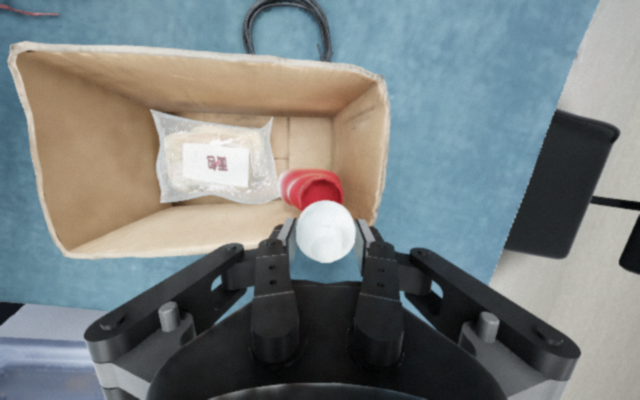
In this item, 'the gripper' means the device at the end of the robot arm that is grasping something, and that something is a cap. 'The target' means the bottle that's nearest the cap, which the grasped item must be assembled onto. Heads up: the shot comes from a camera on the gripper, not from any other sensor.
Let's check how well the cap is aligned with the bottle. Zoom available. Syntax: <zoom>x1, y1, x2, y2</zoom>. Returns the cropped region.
<zoom>260, 130, 400, 270</zoom>
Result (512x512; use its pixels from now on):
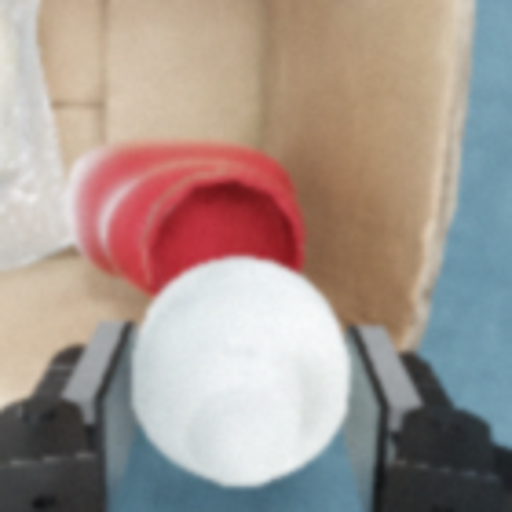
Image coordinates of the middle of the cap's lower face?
(240, 355)
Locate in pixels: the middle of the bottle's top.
(225, 255)
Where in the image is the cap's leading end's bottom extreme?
(239, 447)
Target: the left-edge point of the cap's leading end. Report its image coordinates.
(138, 353)
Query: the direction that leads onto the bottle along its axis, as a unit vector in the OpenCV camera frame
[-0.16, -0.18, 0.97]
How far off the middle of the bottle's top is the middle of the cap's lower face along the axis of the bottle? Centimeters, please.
Hard to tell when looking along the axis: probably 0.8 to 2.7 cm. A look from the side would help.
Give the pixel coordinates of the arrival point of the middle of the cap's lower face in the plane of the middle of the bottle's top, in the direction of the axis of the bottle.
(226, 334)
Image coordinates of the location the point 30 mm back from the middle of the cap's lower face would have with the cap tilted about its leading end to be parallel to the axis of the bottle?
(273, 409)
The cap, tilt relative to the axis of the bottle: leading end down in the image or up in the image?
Up
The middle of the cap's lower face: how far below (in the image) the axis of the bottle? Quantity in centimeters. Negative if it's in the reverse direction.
1.8
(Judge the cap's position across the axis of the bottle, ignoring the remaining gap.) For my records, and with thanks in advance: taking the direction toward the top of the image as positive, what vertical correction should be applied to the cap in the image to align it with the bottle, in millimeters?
+18 mm
